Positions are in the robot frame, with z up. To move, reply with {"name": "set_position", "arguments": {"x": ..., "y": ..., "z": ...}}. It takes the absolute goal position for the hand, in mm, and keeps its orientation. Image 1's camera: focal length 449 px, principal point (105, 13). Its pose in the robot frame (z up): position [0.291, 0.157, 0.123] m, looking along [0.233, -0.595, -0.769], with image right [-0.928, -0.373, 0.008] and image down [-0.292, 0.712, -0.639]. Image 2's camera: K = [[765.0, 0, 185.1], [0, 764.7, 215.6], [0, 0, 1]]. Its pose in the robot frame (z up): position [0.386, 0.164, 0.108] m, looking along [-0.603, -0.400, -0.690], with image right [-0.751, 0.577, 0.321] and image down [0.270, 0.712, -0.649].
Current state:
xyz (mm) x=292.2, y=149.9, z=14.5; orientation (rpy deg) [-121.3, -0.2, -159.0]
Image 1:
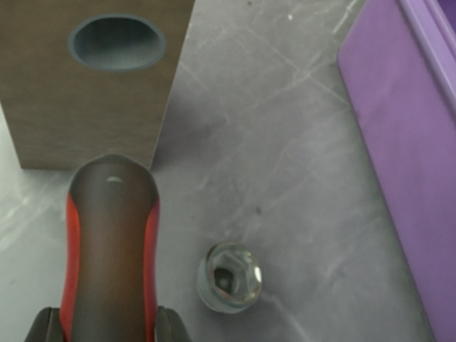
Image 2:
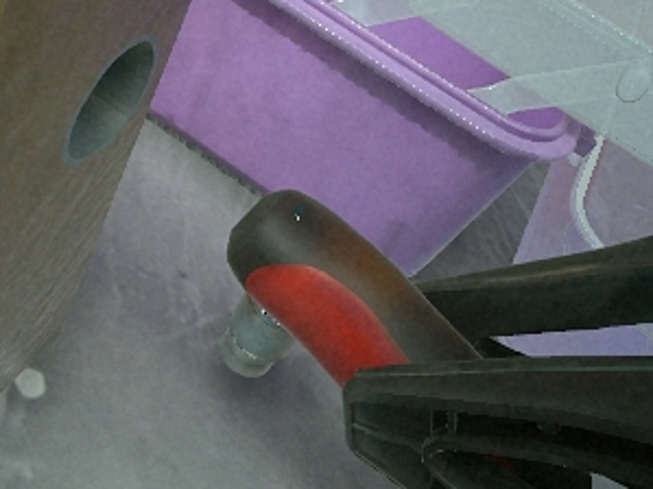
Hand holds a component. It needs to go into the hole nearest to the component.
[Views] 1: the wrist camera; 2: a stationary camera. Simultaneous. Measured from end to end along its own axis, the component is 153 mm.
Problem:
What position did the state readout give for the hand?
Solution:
x=292.2, y=149.9, z=14.5
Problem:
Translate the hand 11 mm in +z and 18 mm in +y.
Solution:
{"name": "set_position", "arguments": {"x": 292.2, "y": 167.9, "z": 25.5}}
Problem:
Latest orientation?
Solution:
[-121.3, -0.2, -159.0]
